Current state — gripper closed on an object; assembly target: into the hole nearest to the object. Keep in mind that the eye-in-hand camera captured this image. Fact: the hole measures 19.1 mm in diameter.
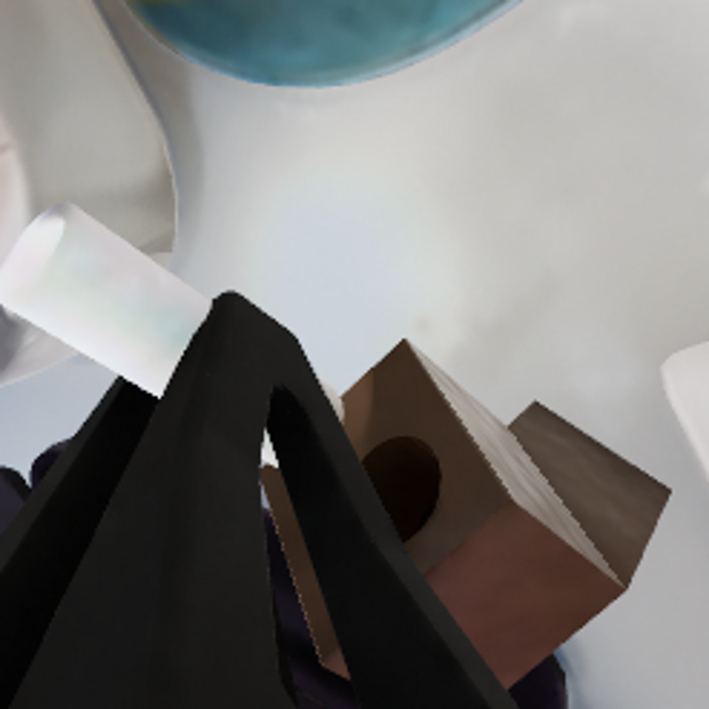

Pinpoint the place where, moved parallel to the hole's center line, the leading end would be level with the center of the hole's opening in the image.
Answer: (405,497)
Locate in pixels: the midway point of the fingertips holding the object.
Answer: (218,338)
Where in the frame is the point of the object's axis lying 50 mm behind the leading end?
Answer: (33,250)
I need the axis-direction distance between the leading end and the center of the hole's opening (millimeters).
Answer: 25.3 mm
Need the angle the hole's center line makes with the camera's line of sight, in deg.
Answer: 43°
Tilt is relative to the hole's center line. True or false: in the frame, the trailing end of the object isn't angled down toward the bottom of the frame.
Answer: False
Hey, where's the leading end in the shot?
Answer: (307,428)
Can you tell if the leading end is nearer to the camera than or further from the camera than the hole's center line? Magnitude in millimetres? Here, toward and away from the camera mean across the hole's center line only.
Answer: nearer, 3.4 mm
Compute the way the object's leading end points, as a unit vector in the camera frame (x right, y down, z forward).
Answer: [0.64, 0.56, 0.53]
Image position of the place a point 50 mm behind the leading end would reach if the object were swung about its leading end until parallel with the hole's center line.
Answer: (38,238)
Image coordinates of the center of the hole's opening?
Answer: (391,490)
